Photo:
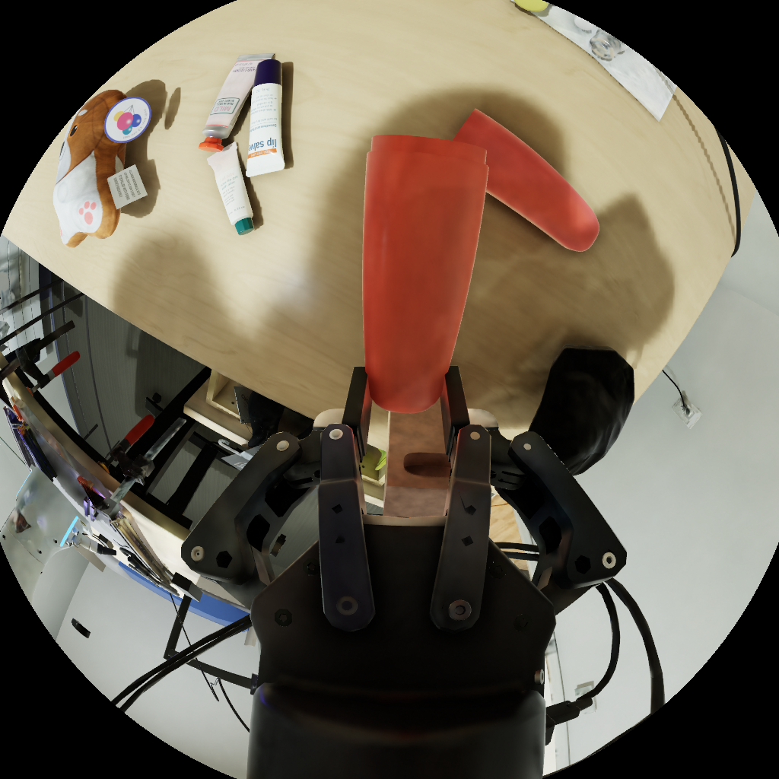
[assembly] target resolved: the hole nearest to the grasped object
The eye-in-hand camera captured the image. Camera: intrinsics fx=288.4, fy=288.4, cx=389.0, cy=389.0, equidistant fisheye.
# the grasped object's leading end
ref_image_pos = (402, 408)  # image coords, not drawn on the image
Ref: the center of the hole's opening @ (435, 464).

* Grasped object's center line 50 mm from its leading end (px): (413, 314)
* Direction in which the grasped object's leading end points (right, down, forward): [-0.06, 0.80, 0.60]
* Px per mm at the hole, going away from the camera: 1.3

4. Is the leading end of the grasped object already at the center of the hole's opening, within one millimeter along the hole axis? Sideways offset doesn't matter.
No
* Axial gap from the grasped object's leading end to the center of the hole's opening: 27.9 mm
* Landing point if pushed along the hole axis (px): (396, 447)

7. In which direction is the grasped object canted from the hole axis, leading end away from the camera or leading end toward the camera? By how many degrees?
Away, 4 degrees

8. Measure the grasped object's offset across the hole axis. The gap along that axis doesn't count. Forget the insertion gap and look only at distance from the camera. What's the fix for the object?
Move it toward the camera.

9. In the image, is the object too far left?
Yes

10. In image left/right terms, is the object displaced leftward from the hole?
Yes
